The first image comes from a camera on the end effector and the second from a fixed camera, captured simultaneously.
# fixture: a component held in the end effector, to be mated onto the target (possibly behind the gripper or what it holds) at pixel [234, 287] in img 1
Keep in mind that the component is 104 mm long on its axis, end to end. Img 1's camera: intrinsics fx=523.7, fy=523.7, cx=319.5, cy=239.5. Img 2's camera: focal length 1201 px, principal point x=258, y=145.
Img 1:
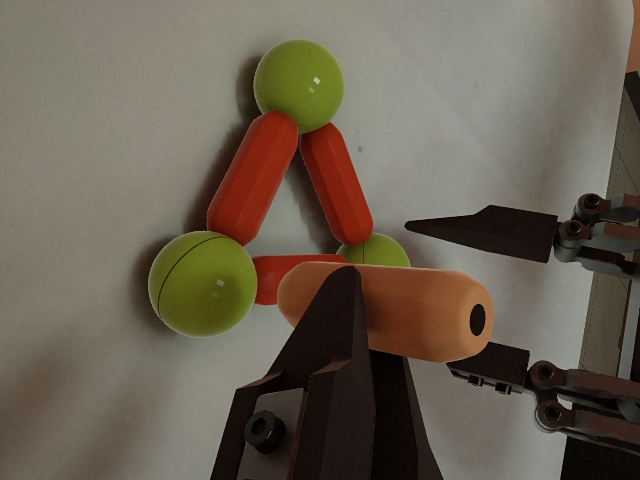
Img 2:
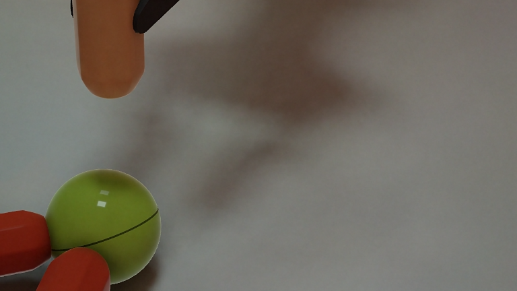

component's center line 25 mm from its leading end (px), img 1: x=290, y=294
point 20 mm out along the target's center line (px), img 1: x=277, y=291
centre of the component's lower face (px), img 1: x=233, y=286
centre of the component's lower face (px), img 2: x=115, y=165
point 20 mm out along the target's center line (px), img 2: x=99, y=123
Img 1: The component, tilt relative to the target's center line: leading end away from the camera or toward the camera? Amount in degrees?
1° toward
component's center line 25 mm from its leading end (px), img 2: x=112, y=92
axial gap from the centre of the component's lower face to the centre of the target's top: 5.1 mm
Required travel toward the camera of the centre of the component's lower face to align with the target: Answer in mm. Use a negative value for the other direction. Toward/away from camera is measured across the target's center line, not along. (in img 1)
-4.1
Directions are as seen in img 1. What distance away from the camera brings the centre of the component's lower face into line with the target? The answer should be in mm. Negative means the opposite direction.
4.1
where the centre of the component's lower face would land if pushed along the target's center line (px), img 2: x=115, y=179
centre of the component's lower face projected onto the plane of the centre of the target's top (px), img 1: x=223, y=285
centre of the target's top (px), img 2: x=101, y=180
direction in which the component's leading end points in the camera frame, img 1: [-0.71, -0.02, 0.71]
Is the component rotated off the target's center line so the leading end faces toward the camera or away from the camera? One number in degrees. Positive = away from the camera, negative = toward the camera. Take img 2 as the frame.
-1
